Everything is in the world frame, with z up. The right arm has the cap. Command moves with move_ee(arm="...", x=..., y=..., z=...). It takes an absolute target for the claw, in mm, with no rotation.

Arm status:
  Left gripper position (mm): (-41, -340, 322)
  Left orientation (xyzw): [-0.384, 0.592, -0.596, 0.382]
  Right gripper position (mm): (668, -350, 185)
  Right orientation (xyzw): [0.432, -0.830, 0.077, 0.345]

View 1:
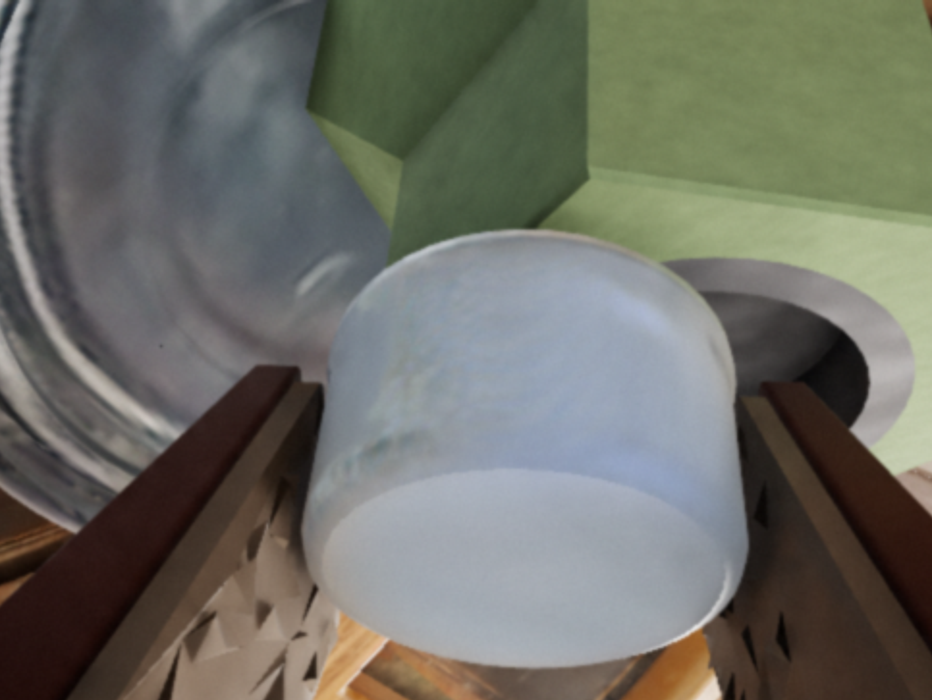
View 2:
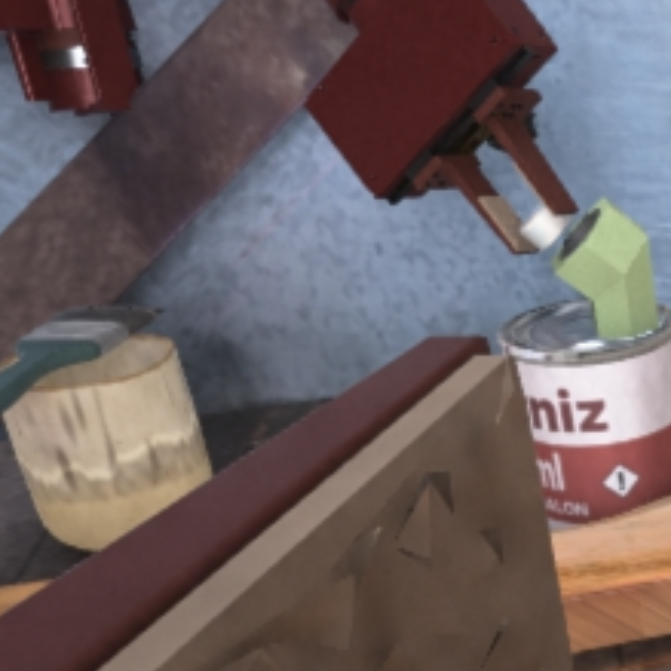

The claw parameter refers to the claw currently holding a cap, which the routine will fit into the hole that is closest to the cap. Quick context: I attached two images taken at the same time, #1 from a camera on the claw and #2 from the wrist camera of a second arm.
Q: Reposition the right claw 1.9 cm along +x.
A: move_ee(arm="right", x=687, y=-350, z=185)
